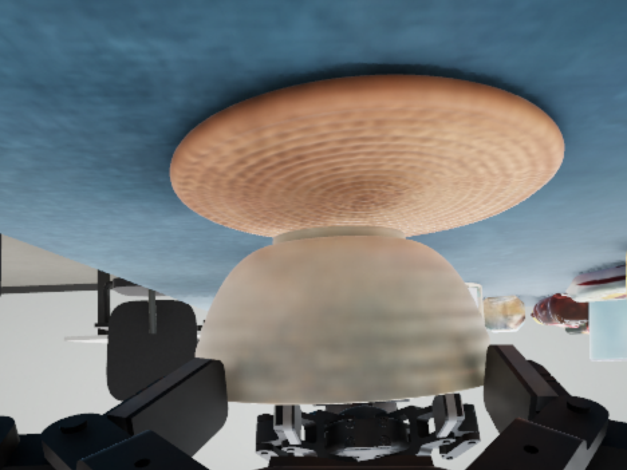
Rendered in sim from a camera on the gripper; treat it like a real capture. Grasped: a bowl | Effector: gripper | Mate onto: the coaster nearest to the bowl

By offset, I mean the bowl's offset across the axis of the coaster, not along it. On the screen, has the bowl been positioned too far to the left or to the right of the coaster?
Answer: It has been positioned too far to the left.
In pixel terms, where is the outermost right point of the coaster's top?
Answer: (545, 189)
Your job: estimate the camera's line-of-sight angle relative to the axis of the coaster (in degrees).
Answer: 71°
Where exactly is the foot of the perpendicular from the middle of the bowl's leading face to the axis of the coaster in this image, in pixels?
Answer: (367, 240)
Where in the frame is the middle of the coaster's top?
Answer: (365, 199)
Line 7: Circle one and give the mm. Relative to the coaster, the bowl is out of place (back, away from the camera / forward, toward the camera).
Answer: Forward, toward the camera, 8.2 mm
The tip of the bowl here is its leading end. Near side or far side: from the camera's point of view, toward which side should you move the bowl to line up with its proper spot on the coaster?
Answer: Far side
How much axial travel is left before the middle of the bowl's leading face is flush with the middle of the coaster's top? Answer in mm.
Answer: 18.2 mm
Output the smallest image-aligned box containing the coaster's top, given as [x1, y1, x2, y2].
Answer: [176, 101, 559, 242]
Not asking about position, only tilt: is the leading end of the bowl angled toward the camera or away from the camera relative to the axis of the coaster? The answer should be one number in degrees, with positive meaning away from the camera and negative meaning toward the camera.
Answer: -5
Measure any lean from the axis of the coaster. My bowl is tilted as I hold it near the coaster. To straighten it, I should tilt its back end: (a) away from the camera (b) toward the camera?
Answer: b
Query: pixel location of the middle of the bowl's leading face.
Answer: (339, 237)
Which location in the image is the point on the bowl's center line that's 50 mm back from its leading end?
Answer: (345, 359)
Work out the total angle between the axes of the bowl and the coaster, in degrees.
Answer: 5°
